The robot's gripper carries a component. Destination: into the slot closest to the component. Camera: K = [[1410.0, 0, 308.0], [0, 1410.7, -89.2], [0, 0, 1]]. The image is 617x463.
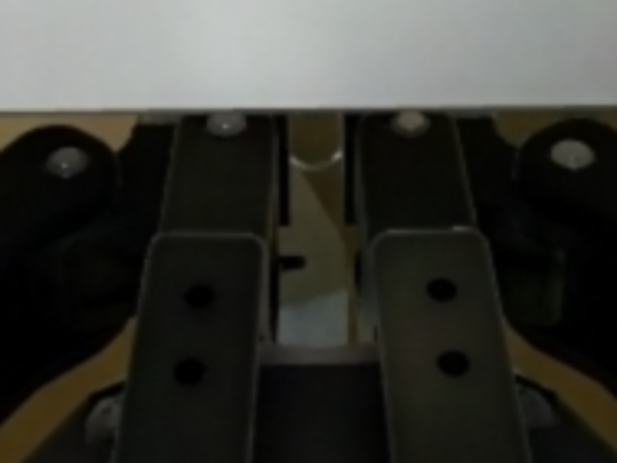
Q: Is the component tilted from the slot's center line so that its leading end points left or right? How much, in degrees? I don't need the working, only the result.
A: 0°
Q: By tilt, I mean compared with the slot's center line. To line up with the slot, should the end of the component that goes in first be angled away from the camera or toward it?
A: toward
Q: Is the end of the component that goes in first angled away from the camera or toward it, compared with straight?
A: away
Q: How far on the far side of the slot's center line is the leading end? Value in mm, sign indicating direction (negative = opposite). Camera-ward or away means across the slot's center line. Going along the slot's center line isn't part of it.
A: -11
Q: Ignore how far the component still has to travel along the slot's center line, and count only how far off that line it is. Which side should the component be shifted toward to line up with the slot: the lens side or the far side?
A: the far side
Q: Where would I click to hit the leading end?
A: x=314, y=170
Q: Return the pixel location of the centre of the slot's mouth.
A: x=257, y=263
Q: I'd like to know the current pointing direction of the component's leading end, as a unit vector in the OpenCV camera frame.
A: [0.00, 0.93, 0.38]
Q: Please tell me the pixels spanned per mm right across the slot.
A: 6.0
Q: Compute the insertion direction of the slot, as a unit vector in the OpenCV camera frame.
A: [0.00, 0.97, 0.23]
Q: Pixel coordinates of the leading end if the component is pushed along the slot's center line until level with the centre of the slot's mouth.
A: x=314, y=296
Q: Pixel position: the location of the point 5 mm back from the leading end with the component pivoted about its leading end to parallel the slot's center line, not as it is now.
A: x=314, y=140
